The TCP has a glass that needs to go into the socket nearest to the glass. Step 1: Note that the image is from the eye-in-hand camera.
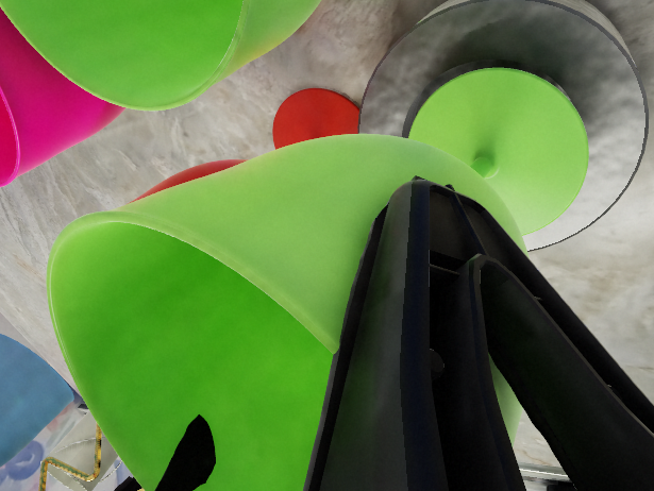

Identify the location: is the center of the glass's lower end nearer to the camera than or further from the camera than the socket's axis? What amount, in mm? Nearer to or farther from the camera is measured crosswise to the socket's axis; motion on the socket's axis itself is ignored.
nearer, 5 mm
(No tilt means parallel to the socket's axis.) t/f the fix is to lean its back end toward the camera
false
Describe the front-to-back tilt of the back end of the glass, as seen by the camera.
Leaning toward the camera
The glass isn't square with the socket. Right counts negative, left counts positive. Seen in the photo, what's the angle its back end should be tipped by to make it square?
-10°
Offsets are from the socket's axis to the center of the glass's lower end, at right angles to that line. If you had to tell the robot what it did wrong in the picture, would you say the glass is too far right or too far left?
I'd say it's too far right.
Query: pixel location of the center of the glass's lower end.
[488, 159]
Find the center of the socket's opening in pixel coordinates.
[483, 147]
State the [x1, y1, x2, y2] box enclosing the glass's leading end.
[408, 67, 589, 237]
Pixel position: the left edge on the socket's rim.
[402, 130]
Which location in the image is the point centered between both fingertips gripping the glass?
[305, 328]
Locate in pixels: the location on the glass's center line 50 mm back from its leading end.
[451, 199]
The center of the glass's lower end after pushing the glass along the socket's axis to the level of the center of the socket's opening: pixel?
[494, 138]
